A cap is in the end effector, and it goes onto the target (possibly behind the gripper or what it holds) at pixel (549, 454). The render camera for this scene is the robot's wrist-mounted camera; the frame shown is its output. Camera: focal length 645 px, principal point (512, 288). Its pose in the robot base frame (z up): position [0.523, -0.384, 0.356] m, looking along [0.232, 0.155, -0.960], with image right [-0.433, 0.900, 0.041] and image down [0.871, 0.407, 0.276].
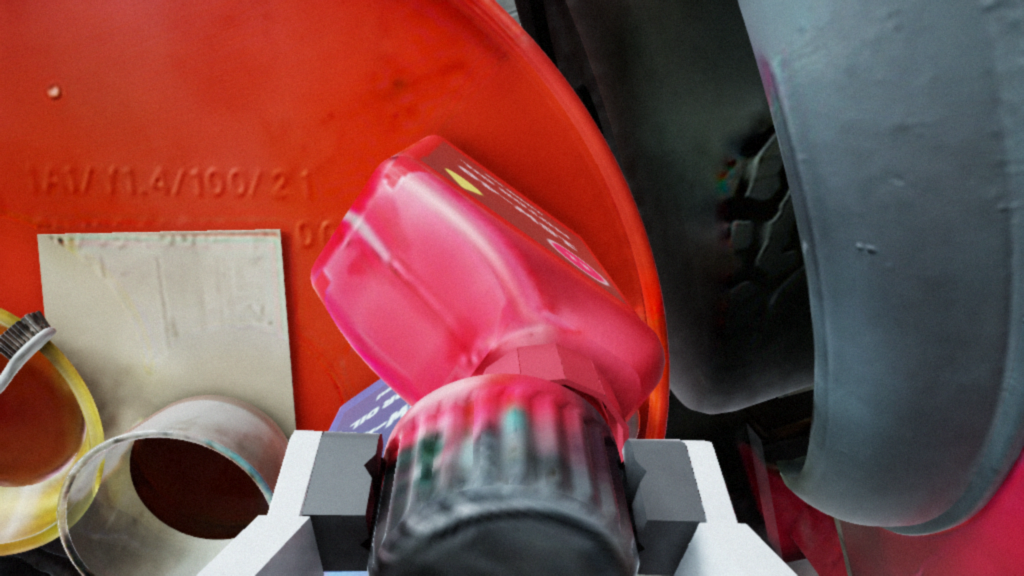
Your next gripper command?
Tilt the cap's back end 9.0° toward the camera, pivoting on its leading end. Move the cap 10.5 mm right and 13.4 mm away from the camera. Then slide it straight on.
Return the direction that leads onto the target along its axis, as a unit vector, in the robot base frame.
[0.00, 0.00, -1.00]
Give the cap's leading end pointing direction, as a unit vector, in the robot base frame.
[-0.15, -0.06, -0.99]
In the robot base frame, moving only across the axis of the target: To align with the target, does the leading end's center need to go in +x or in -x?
+x
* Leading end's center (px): (501, 473)
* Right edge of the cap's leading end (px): (619, 461)
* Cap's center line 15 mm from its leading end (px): (503, 535)
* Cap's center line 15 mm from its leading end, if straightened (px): (504, 523)
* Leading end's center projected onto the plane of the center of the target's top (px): (498, 408)
